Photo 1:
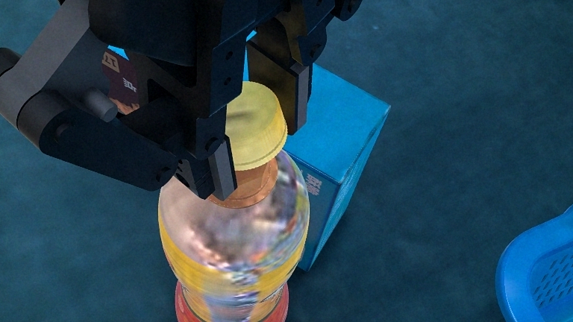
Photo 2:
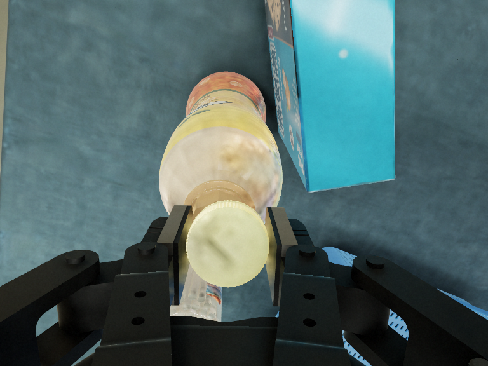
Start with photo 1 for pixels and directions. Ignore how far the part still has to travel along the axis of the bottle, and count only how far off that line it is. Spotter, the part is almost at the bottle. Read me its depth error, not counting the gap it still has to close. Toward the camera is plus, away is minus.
-3.0 mm

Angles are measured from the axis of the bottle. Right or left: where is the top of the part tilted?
left

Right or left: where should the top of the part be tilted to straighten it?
right

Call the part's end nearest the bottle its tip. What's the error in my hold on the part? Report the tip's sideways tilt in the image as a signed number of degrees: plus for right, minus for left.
16°

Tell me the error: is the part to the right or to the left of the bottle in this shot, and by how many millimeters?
To the right, 2.5 millimeters

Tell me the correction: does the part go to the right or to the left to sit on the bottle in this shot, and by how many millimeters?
To the left, 2.5 millimeters

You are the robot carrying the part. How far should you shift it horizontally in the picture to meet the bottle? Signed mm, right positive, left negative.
-2.5 mm

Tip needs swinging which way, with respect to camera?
Away from the camera.

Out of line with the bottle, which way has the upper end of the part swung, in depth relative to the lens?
Away from the lens
